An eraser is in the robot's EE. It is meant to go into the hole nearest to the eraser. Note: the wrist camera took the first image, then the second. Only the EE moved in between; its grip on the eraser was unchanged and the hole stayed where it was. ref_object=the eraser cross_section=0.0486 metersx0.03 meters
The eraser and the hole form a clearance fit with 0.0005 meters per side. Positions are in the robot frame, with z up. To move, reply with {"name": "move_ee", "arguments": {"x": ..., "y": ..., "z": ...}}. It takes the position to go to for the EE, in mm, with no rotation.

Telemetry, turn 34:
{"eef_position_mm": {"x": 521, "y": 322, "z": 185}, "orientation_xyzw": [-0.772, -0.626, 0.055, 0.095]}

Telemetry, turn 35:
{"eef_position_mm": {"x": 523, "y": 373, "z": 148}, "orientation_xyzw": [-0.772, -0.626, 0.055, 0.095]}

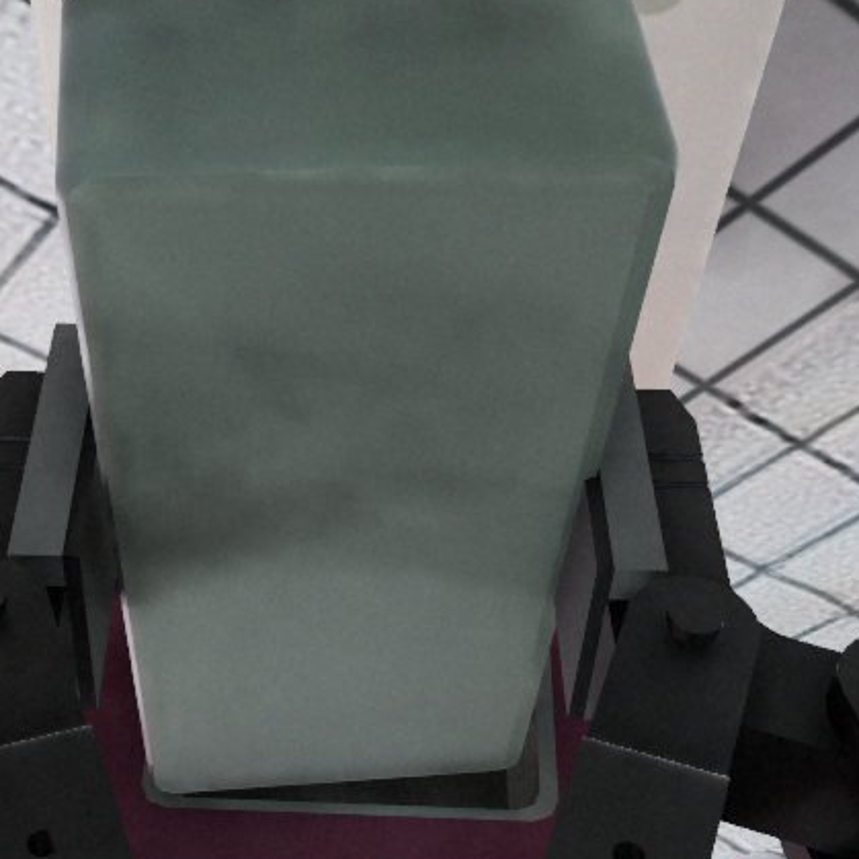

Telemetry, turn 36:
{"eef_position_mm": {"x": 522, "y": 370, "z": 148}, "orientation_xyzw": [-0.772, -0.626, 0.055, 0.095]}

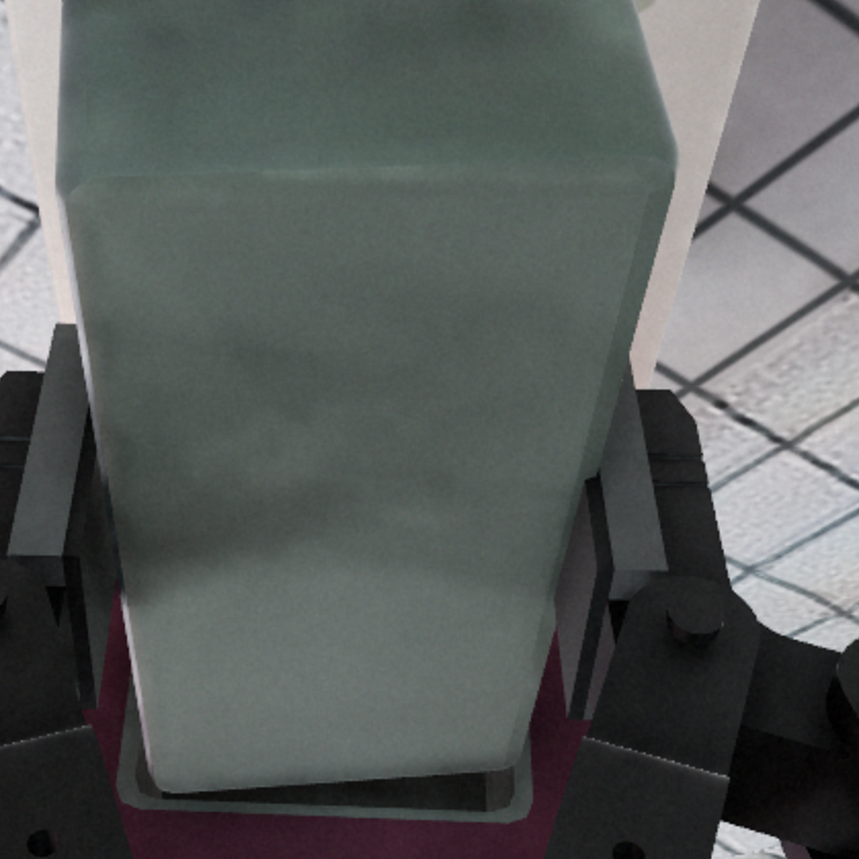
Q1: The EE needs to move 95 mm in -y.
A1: {"name": "move_ee", "arguments": {"x": 522, "y": 275, "z": 148}}
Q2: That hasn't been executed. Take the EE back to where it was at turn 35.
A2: {"name": "move_ee", "arguments": {"x": 523, "y": 373, "z": 148}}
